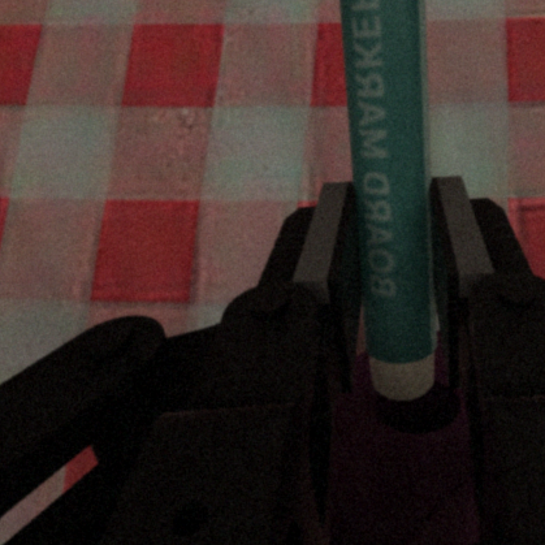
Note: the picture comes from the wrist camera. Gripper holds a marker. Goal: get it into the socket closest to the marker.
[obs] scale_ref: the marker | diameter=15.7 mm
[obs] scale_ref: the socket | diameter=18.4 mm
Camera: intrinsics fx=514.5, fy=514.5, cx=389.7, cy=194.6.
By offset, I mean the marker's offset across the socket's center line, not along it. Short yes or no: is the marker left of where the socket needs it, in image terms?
Yes
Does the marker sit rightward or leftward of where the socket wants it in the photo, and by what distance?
Leftward, 2.9 mm
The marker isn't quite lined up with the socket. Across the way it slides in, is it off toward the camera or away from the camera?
away
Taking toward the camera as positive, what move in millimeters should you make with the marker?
4.8 mm
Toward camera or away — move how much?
4.8 mm toward the camera.
